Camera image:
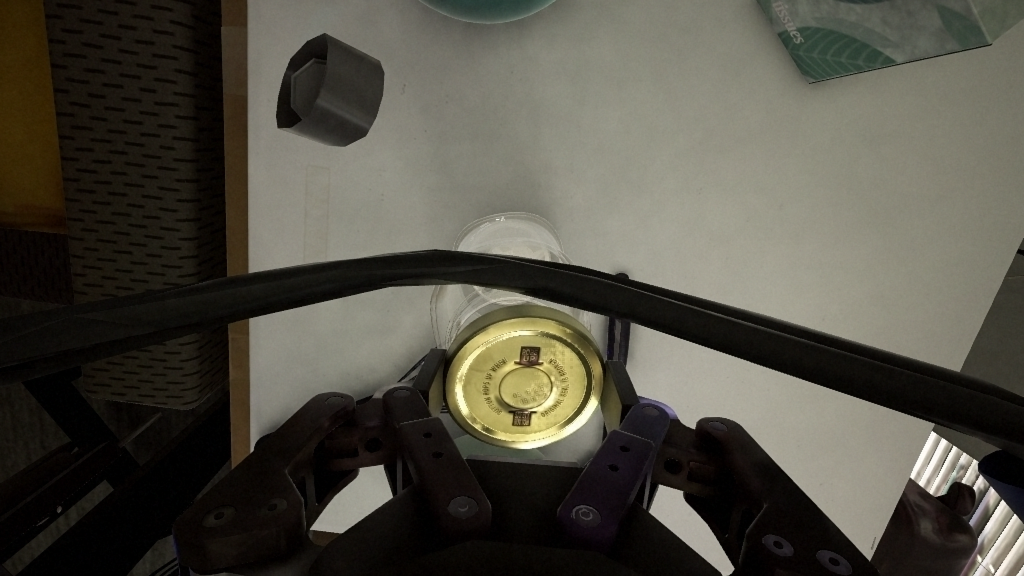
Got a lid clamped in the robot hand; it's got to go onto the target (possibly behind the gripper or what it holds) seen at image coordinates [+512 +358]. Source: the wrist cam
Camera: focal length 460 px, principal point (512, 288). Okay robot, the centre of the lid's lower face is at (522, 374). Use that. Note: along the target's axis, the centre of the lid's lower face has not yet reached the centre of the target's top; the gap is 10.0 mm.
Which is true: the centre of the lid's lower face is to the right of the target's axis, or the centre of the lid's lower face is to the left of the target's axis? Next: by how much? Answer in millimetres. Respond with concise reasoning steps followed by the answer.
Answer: Leading end at (522, 374), target at (512, 358)
Gap along the axis ≈ 10.0 mm
Pushed straight on, it lands at (522, 363)
Its miss has a component of 8.9 px right
Scale that way ≈ 2.29 px/mm
Offset = 8.9 / 2.29 = 3.9 mm
Final answer: Right, 3.9 mm

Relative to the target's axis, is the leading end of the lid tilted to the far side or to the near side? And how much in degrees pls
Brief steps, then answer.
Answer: If it were straight, the lid would be seen about 28° from end-on
It's seen about 37° from end-on
Its back end leans 37 - 28 = 9° to the far side, so its leading end points to the near side
Final answer: Near side, 9°

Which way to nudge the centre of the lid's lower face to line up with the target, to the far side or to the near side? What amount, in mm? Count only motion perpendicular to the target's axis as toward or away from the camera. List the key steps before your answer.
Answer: Leading end at (522, 374), target at (512, 358)
Gap along the axis ≈ 10.0 mm
Pushed straight on, it lands at (522, 363)
Its miss has a component of 5.8 px to the far side
Scale that way ≈ 2.09 px/mm
Offset = 5.8 / 2.09 = 2.8 mm
Final answer: Near side, 2.8 mm

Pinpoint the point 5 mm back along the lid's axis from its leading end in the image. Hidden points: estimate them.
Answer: (524, 381)

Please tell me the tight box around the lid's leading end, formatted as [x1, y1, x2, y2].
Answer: [442, 304, 601, 434]

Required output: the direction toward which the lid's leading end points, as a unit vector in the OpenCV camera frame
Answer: [-0.07, -0.44, 0.90]

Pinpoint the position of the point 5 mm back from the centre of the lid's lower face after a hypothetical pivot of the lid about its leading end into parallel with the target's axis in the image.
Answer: (523, 379)
